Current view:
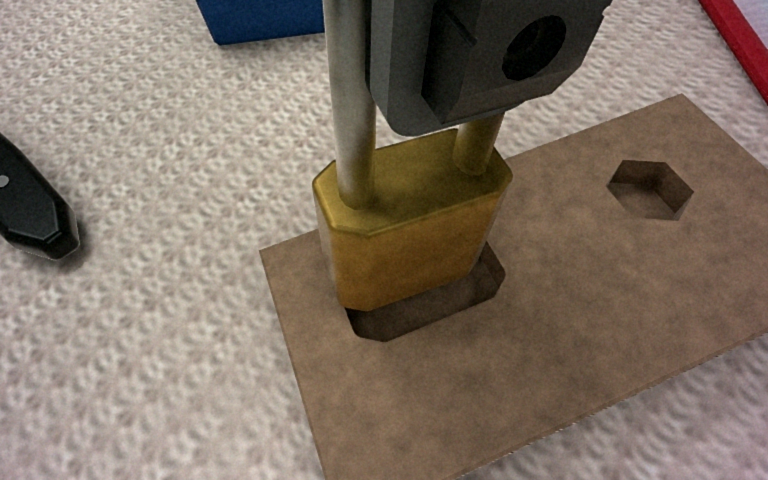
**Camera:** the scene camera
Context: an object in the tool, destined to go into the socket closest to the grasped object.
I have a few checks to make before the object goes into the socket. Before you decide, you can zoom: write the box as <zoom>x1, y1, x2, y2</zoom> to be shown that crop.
<zoom>160, 40, 530, 410</zoom>
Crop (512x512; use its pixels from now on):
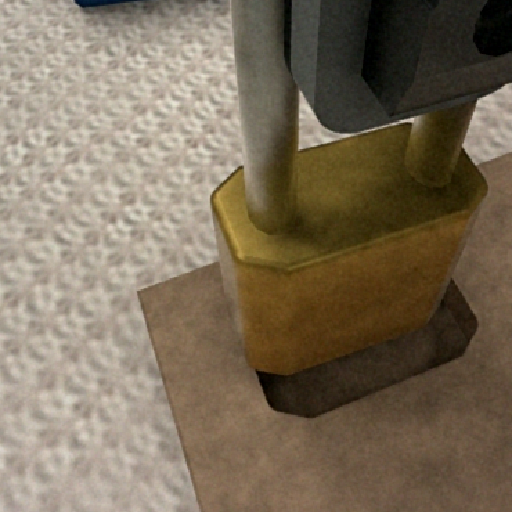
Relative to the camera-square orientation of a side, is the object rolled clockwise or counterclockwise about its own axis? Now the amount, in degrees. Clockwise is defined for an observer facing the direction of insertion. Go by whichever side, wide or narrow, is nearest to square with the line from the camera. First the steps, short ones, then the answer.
Across its lower end, its midline runs from (237, 340) to (426, 277)
Square to the camera, that would run from (234, 293) to (438, 322)
So it's rolled about 30° counterclockwise
=> counterclockwise, 30°
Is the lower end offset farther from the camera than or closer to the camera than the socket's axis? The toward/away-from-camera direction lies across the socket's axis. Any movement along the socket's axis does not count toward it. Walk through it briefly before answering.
Lower end at (335, 307), socket at (361, 332)
Gap along the axis ≈ 2.6 mm
Pushed straight in, it lands at (335, 314)
Its miss has a component of 19.0 px farther from the camera
Scale that way ≈ 5.17 px/mm
Offset = 19.0 / 5.17 = 3.7 mm
=> farther
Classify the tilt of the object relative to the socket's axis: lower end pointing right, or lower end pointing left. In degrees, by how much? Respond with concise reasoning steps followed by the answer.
Lower end at (335, 307)
30 mm back along its center line: (351, 195)
If it were straight, that would be at (326, 201)
The difference has a component of 24.7 px right
At about 7.64 px/mm, that's 24.7 / 7.64 = 3.2 mm
Its rear end leans asin(3.2 / 30) = 6° that way, so its lower end points left
=> left, 6°
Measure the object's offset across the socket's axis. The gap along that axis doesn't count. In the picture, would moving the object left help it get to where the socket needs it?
No
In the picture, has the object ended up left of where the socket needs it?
Yes
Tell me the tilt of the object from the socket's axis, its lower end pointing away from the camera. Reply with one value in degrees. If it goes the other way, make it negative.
-2
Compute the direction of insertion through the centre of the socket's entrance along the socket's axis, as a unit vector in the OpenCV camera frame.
[0.07, 0.50, 0.86]
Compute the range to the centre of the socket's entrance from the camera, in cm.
10.7 cm
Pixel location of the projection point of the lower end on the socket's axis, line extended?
(361, 325)
